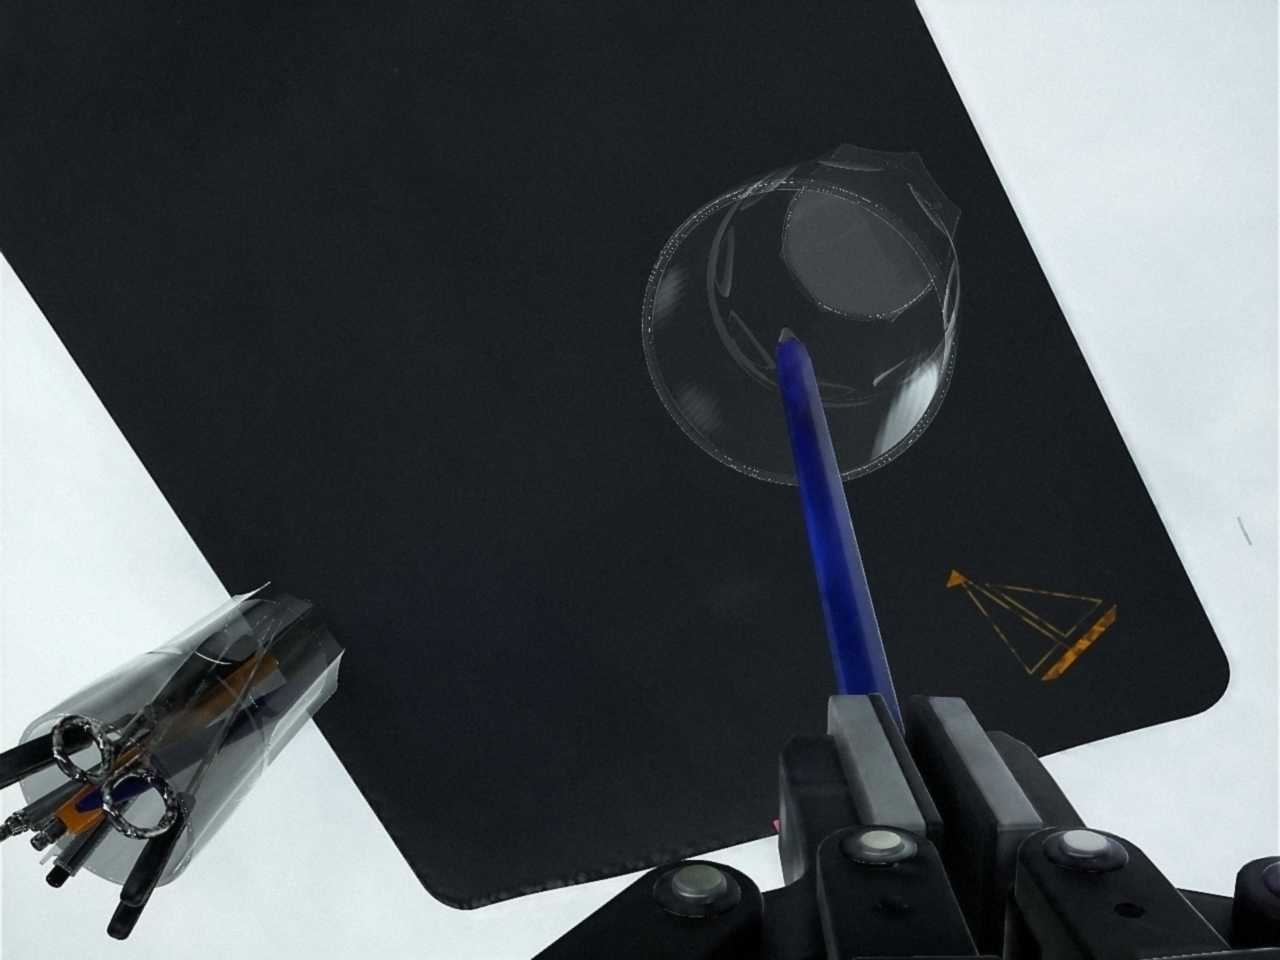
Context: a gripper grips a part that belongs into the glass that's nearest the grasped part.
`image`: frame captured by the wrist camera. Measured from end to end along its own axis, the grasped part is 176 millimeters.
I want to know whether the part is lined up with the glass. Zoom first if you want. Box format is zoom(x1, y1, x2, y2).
zoom(430, 0, 1090, 660)
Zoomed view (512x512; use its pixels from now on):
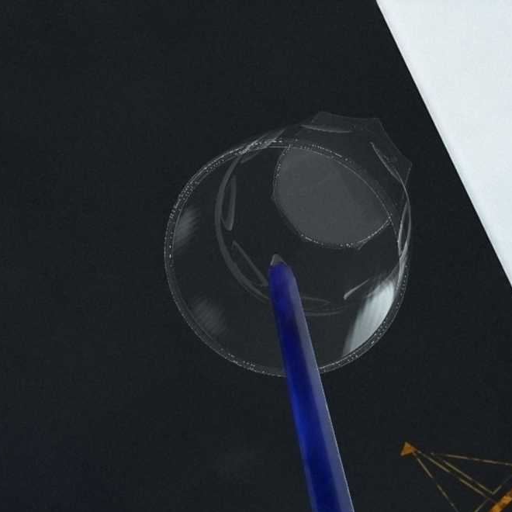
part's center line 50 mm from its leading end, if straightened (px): (235, 305)
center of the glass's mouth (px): (281, 264)
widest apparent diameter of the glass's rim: 232 px
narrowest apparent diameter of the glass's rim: 219 px
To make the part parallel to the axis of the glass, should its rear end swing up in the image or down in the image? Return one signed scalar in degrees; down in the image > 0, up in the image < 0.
-6
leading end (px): (275, 252)
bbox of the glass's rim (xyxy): [170, 147, 399, 370]
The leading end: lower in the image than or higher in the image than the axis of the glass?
higher
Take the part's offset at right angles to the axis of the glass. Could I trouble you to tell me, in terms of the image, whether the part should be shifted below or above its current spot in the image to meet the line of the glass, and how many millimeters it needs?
Below, 4.9 mm
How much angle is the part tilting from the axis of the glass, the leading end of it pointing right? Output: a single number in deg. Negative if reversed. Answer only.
-17
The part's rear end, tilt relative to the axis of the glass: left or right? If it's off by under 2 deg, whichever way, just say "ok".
right
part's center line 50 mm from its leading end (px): (291, 325)
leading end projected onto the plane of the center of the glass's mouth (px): (277, 248)
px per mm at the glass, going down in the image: 3.0
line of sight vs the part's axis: 23 deg
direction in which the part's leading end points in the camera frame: [0.01, -0.50, 0.87]
